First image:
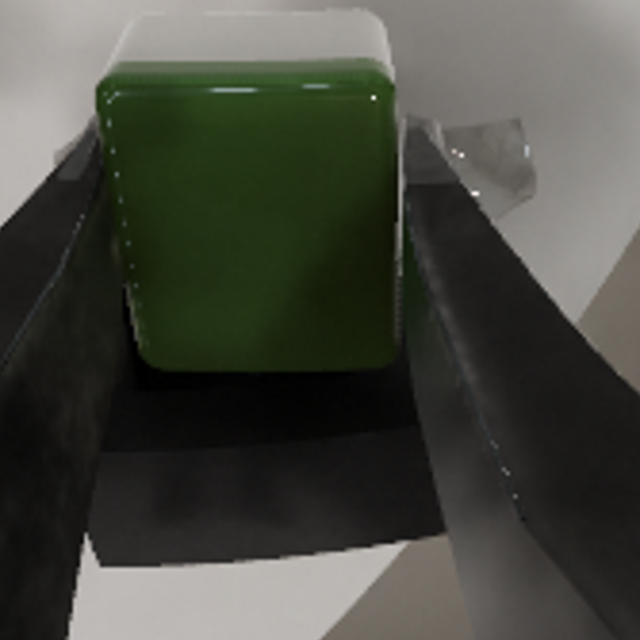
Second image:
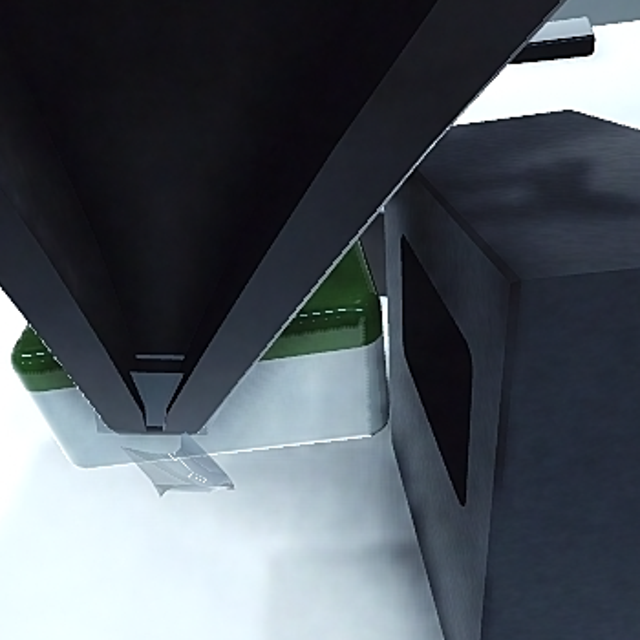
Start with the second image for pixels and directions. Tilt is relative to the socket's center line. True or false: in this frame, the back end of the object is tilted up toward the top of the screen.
False
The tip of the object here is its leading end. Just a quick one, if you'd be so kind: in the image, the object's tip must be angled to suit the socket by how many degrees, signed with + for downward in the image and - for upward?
+3°
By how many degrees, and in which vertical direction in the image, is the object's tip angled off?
3° up
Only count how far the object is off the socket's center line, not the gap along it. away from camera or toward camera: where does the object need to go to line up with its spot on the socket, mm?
toward camera, 1 mm
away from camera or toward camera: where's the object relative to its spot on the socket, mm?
away from camera, 1 mm
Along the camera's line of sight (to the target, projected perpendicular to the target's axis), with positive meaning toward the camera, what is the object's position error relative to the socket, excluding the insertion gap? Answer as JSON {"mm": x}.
{"mm": -1}
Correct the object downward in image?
Yes
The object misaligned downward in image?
No
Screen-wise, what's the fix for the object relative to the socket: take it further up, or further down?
Take it further down on the screen.
